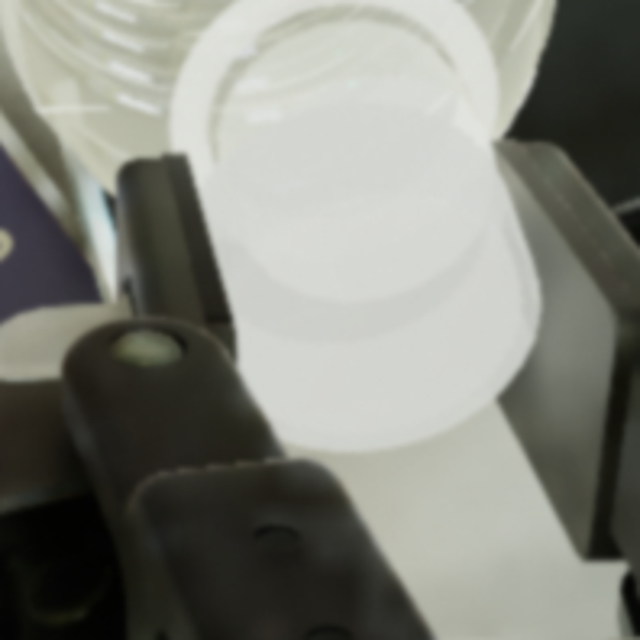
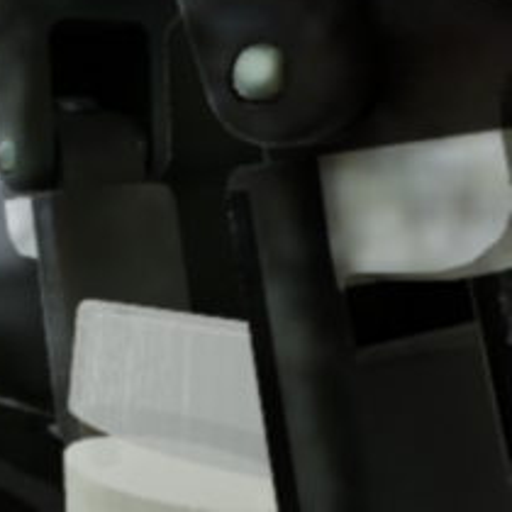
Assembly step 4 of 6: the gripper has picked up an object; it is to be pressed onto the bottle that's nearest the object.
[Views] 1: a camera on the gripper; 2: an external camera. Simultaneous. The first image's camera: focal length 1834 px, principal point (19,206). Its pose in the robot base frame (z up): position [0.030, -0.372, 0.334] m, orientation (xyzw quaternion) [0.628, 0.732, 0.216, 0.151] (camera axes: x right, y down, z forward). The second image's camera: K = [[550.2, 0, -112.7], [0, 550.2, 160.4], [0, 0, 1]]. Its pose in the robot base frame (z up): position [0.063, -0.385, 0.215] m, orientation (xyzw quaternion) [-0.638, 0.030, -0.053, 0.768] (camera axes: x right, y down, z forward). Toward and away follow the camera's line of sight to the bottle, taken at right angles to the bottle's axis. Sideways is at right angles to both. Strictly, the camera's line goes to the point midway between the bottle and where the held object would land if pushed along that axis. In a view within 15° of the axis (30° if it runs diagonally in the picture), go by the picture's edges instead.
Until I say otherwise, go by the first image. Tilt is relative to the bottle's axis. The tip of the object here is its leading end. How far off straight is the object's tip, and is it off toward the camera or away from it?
5.4°, toward the camera
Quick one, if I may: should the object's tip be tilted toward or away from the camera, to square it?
Away
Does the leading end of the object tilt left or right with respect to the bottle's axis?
Right
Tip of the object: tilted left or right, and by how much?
Right by 4.1°
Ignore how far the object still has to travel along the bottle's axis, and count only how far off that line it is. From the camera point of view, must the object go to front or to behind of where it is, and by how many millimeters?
To front, 1 mm
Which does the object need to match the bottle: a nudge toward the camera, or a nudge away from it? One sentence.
It needs a nudge toward the camera.
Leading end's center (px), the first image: (344,235)
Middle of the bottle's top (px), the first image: (366,192)
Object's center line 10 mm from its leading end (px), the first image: (363,308)
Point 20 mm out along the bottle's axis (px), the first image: (418,315)
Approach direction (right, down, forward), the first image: [-0.05, -0.51, 0.86]
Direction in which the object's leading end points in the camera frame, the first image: [-0.02, -0.60, 0.80]
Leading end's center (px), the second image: (200,436)
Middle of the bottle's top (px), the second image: (170,466)
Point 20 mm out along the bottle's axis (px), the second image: (158,291)
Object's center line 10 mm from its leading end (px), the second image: (203,346)
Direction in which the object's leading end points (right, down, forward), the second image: [-0.14, 0.97, -0.19]
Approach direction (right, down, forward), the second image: [-0.02, 0.98, -0.18]
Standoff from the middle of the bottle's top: 4 mm
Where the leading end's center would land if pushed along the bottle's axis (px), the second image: (203,472)
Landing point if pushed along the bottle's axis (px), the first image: (336,213)
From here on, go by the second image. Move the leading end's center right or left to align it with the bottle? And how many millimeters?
Left, 3 mm
